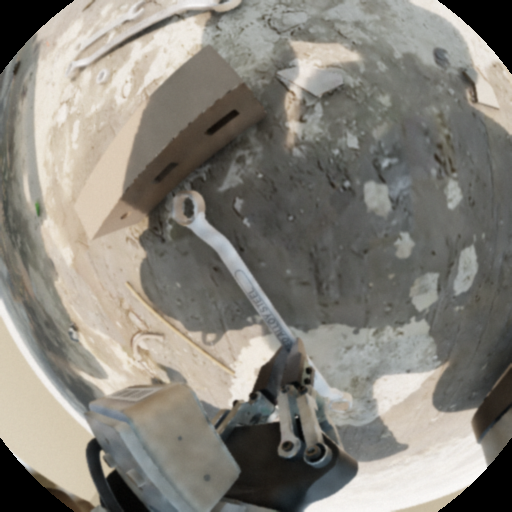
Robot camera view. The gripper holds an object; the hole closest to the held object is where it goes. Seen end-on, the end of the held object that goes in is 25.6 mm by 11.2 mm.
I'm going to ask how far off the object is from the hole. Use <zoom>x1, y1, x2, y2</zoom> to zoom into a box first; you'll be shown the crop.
<zoom>110, 120, 280, 290</zoom>
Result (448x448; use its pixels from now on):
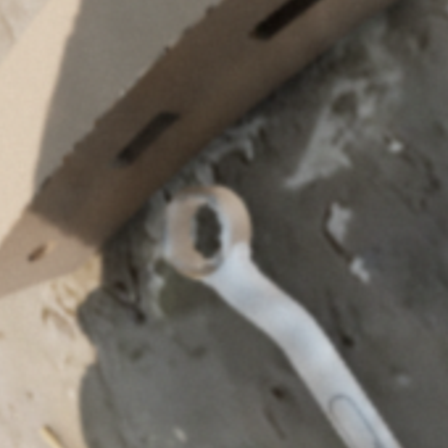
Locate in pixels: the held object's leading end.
(183, 196)
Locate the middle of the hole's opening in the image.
(142, 141)
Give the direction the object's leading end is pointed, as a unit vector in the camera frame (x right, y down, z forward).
[-0.55, -0.83, -0.04]
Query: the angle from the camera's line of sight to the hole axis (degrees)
68
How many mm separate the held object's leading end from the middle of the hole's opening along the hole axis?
20.9 mm
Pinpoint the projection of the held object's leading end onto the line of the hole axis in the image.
(177, 197)
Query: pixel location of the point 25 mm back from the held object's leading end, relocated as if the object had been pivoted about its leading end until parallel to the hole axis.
(228, 267)
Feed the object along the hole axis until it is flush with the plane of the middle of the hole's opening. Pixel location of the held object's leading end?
(148, 140)
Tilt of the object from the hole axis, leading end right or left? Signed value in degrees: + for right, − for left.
0
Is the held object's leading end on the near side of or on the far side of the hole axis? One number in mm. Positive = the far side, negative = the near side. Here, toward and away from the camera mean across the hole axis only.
1.9
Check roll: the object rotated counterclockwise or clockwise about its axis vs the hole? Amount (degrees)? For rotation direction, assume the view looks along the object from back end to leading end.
2 degrees counterclockwise
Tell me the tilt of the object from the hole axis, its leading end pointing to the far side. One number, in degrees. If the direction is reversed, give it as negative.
7
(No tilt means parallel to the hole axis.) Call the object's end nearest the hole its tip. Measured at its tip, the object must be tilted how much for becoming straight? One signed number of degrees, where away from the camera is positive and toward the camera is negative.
-7°
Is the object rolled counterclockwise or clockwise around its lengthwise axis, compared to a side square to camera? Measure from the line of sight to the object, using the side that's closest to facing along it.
Counterclockwise
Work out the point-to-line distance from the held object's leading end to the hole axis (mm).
2.6
